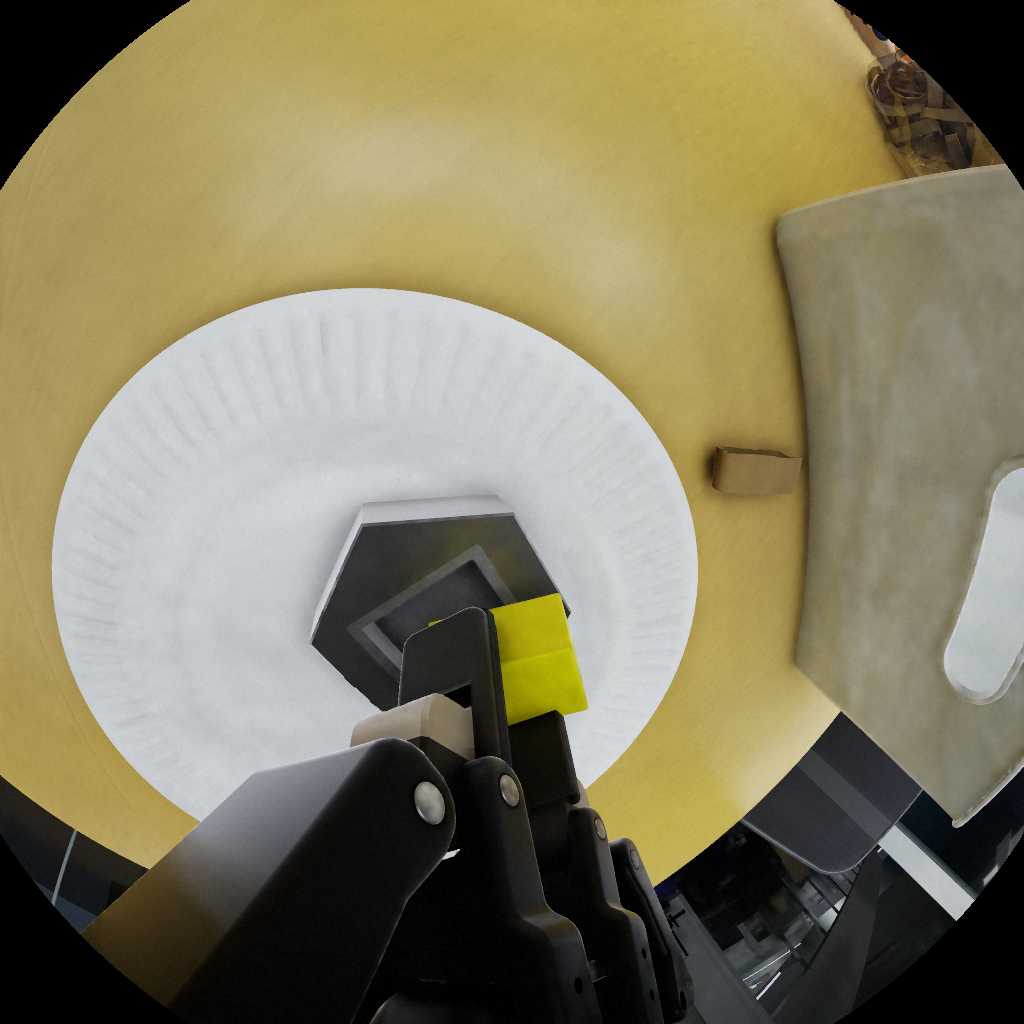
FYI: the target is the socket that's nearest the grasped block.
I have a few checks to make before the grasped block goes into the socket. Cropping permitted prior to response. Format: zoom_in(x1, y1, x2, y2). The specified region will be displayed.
zoom_in(270, 410, 700, 840)
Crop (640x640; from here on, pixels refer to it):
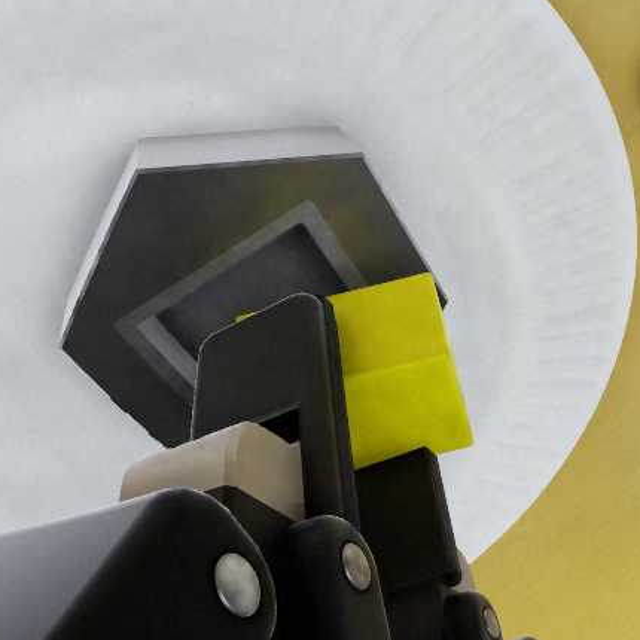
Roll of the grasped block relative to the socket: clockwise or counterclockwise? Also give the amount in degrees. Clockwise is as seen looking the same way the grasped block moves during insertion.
clockwise, 11.0 deg
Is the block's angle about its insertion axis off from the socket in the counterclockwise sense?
No.
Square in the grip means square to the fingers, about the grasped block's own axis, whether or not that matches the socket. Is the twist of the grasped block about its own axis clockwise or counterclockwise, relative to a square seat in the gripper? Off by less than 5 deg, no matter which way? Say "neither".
clockwise
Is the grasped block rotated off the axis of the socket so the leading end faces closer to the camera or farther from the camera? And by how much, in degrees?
closer, 9.3 deg
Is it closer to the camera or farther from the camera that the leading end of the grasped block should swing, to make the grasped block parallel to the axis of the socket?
farther
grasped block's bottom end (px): (352, 345)
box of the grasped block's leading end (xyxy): [235, 269, 457, 404]
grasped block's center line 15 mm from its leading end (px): (358, 417)
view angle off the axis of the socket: 35.3 deg
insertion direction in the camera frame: [-0.29, -0.31, 0.91]
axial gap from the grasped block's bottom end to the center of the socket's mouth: 10.7 mm
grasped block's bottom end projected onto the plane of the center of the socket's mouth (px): (336, 312)
